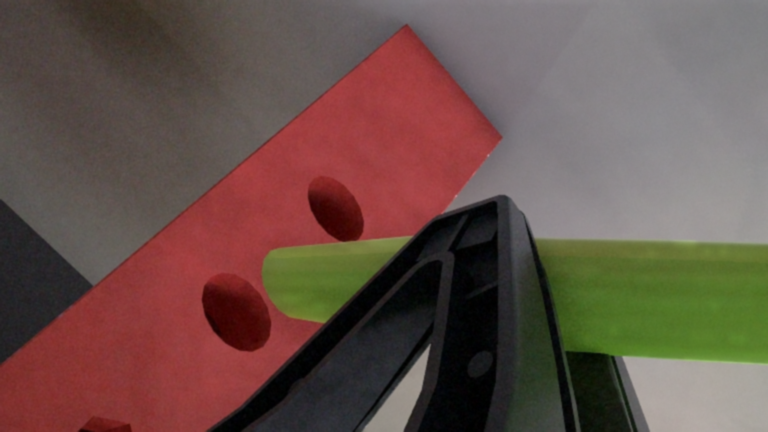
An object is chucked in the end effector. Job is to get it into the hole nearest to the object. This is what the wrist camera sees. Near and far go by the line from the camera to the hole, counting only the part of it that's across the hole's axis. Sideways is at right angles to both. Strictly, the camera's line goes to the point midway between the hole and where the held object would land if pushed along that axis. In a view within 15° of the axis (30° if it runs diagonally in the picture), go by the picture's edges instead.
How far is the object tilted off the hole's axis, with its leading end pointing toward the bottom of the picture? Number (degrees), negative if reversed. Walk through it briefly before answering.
Leading end at x=281, y=283
50 mm back along its center line: x=442, y=290
If it were straight, that would be at x=419, y=205
The difference has a component of 85.5 px toward the bottom of the picture
At about 6.77 px/mm, that's 85.5 / 6.77 = 12.6 mm
Its rear end leans asin(12.6 / 50) = 15° that way, so its leading end points toward the top of the picture
Answer: -15
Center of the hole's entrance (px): x=237, y=311
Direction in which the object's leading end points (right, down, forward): [-0.60, 0.06, 0.80]
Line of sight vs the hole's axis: 23°
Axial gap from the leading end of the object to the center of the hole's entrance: 26.4 mm
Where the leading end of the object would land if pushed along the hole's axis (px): x=237, y=308
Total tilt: 15°
